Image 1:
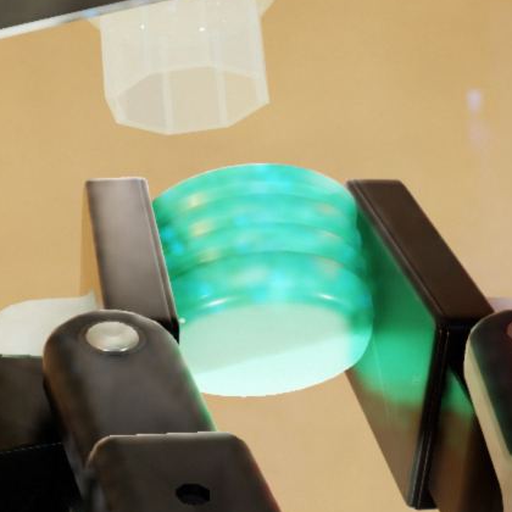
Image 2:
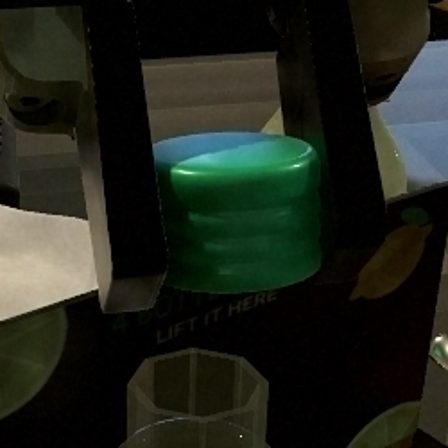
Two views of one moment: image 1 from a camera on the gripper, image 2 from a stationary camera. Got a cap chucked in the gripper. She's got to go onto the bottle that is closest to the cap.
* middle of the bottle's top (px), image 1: [187, 99]
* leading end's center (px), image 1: [245, 222]
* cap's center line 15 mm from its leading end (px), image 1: [259, 336]
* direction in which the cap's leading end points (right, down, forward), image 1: [-0.03, -0.85, 0.53]
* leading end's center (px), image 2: [232, 267]
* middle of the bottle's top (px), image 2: [198, 383]
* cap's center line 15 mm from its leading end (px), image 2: [228, 163]
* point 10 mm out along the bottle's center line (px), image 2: [199, 324]
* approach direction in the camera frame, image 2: [-0.05, 0.84, 0.54]
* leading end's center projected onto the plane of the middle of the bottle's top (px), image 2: [227, 371]
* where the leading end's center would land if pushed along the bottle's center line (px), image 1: [232, 88]

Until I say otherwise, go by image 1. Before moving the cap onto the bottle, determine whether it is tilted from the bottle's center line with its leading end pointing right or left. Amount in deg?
left, 1°

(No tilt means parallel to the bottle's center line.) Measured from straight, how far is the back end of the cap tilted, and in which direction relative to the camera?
11°, toward the camera

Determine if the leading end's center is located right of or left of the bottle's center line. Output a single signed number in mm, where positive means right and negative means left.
+5.5

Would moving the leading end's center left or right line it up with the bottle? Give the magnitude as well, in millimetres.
left, 5.5 mm

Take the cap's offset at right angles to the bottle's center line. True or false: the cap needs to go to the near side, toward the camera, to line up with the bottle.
False

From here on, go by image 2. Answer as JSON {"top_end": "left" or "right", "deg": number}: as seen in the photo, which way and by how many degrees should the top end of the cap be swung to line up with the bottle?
{"top_end": "right", "deg": 4}

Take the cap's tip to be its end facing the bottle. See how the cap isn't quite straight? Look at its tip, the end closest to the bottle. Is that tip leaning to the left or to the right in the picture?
Right

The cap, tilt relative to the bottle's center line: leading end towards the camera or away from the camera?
towards

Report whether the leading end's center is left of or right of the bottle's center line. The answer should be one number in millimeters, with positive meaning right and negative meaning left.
+4.3
